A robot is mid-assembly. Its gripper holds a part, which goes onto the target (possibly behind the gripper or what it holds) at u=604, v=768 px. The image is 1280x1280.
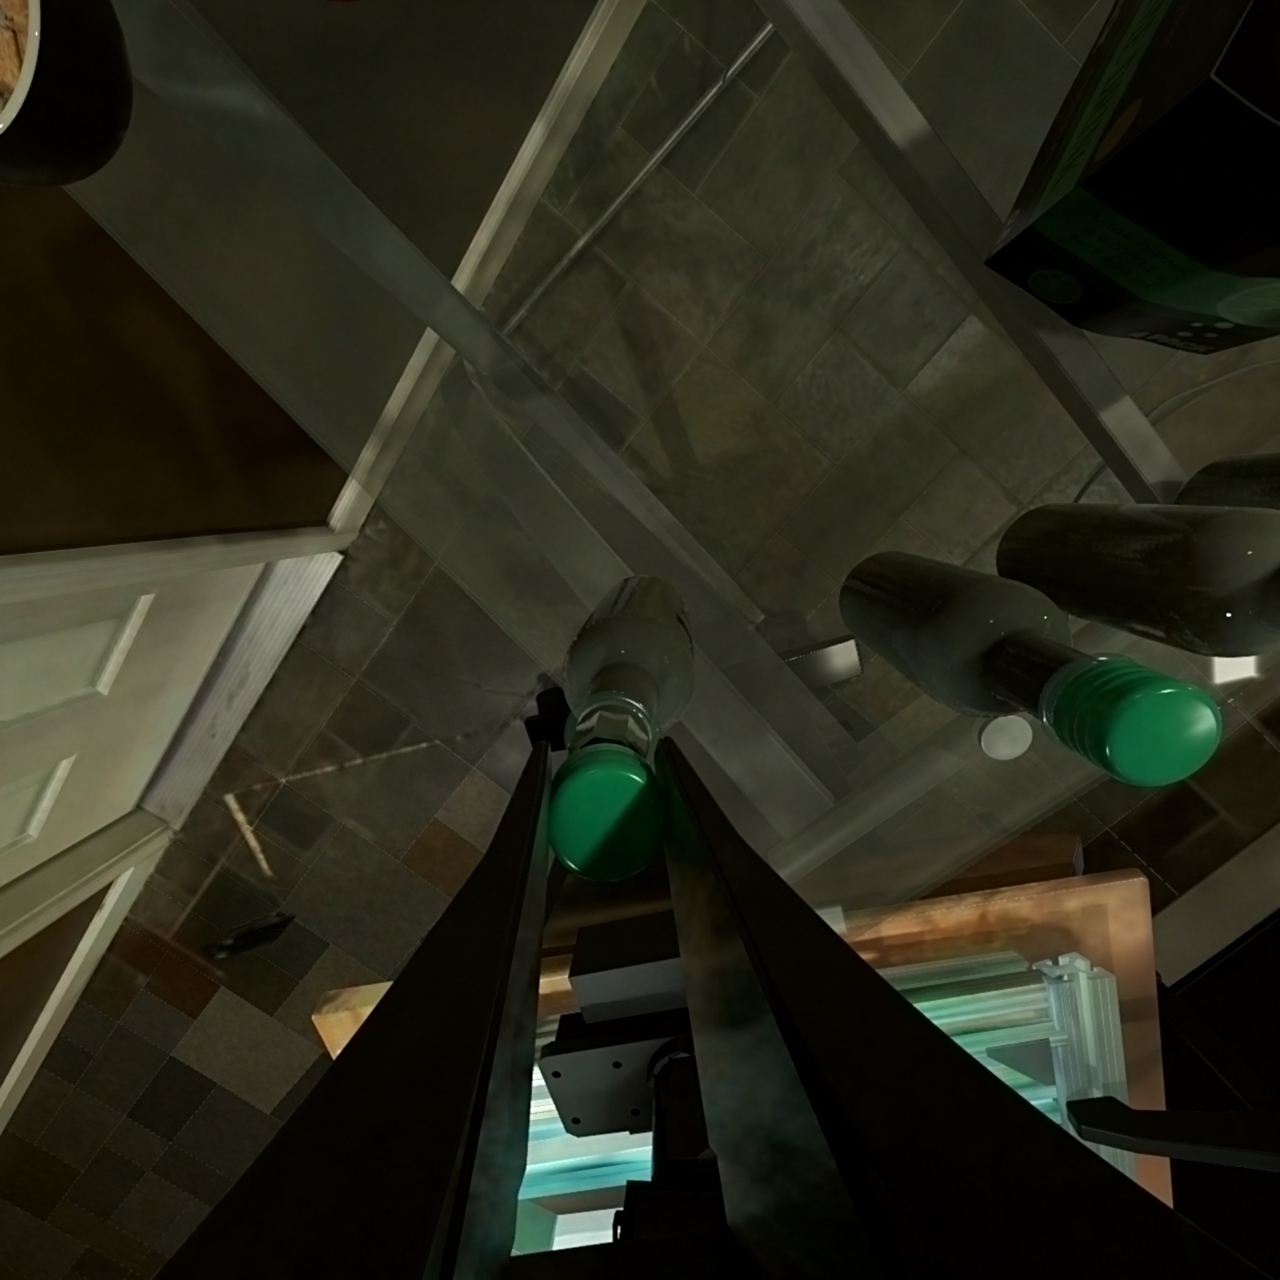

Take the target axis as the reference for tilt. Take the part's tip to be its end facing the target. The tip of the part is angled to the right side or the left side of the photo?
It is angled to the left side.
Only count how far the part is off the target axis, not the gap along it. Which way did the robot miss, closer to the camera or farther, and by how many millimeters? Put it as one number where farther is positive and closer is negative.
+3 mm
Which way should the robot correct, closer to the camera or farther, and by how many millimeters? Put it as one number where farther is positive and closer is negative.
-3 mm
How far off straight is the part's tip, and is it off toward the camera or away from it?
15.6°, away from the camera
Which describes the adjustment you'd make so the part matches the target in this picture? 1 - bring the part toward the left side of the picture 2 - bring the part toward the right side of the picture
1
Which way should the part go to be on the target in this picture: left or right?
left
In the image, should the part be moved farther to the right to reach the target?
No
